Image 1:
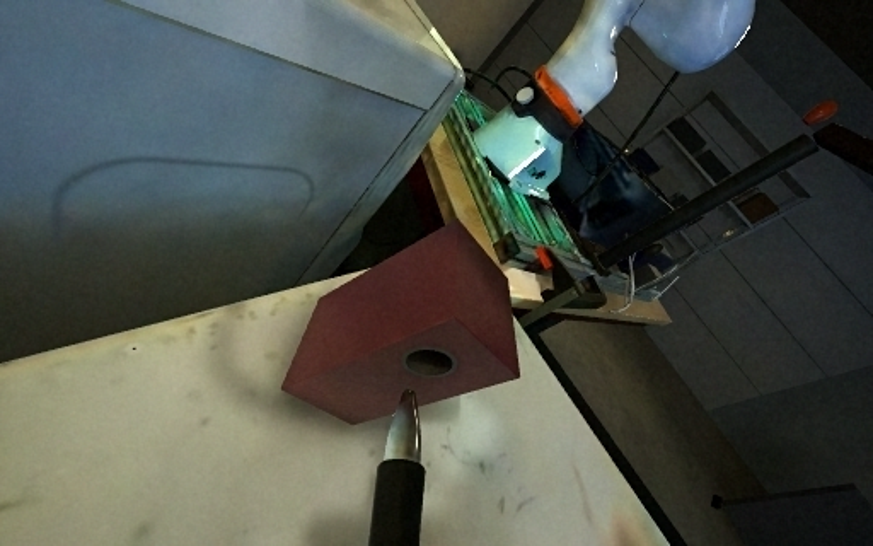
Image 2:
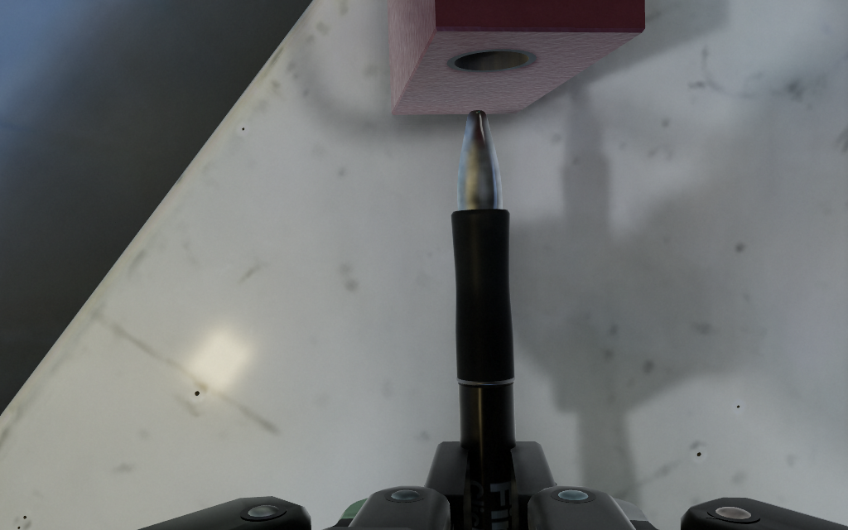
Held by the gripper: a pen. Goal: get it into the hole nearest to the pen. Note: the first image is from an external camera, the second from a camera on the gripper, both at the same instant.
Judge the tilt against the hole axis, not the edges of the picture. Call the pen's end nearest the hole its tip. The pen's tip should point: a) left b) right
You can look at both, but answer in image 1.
b
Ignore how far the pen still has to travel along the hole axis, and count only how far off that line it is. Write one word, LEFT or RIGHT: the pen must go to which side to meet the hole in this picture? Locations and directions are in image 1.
RIGHT
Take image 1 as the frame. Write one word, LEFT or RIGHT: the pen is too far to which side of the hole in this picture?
LEFT
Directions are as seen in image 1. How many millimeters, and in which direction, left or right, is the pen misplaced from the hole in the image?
5 mm, left
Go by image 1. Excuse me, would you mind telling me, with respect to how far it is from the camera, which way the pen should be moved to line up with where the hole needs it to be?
Nearer the camera
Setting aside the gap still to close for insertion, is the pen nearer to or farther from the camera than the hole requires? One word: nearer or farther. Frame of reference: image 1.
farther
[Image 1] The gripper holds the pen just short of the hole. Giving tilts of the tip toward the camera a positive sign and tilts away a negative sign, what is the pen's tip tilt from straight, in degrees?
-1.9°
